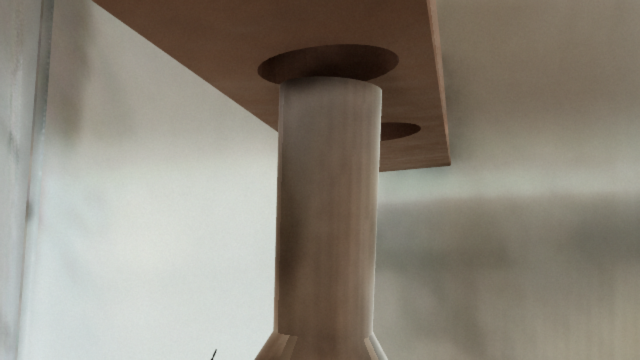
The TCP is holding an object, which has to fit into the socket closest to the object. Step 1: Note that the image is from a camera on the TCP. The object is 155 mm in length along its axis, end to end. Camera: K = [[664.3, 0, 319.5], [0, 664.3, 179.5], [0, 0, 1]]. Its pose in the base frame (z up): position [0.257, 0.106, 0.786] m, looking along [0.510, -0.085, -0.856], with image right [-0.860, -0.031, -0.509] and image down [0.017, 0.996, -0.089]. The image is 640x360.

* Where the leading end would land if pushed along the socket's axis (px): [329, 70]
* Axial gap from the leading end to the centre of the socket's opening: 2.8 mm
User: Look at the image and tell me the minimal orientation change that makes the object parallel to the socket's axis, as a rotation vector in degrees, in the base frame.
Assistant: [-3, 0, 6]
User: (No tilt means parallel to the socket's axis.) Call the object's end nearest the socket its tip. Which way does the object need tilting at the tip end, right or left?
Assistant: Left
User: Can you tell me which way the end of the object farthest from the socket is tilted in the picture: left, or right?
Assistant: Left
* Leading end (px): [330, 87]
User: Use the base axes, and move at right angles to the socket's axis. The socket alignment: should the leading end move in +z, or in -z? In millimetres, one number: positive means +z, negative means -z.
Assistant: +1.7
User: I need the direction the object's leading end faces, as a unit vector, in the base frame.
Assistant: [-0.01, -1.00, -0.06]
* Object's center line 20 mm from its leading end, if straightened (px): [338, 208]
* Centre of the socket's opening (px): [328, 67]
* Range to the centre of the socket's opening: 10.9 cm
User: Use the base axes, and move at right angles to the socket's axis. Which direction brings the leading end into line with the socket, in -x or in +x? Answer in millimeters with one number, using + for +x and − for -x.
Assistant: -0.7
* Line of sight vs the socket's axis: 73°
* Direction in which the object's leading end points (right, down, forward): [0.07, -0.99, 0.13]
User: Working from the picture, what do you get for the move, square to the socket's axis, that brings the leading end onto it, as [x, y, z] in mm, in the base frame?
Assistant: [-0.7, -0.1, 1.7]
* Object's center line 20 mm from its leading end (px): [322, 208]
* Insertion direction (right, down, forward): [-0.06, -0.99, 0.14]
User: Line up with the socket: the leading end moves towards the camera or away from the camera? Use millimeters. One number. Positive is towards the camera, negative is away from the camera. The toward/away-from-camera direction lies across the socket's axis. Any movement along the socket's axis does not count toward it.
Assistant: +1.8
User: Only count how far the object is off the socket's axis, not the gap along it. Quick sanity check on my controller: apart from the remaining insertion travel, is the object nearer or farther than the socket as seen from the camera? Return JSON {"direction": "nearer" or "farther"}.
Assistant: {"direction": "farther"}
